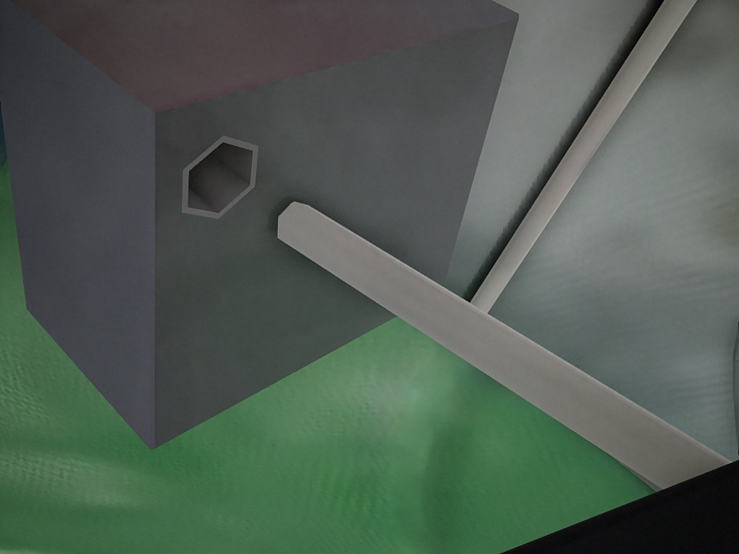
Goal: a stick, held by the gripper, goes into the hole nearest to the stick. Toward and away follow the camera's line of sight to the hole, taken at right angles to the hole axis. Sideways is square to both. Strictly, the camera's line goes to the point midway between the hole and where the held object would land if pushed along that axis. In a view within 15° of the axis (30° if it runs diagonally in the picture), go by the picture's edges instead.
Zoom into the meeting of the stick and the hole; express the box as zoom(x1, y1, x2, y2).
zoom(110, 30, 540, 460)
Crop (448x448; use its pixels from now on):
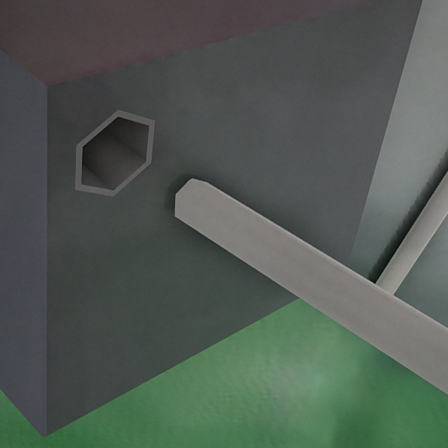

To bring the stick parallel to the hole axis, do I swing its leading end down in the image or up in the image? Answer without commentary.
Up

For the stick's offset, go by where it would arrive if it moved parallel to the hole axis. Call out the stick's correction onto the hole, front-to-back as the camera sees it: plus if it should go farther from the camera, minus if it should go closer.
-9.0 mm

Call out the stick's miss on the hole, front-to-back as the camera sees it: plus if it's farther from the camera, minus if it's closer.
+9.0 mm
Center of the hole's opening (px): (115, 154)
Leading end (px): (187, 197)
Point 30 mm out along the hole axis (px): (405, 384)
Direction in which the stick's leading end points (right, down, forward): [-0.72, -0.46, 0.51]
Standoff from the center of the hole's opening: 1.6 mm
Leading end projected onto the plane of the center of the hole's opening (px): (176, 188)
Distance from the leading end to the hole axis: 9.0 mm
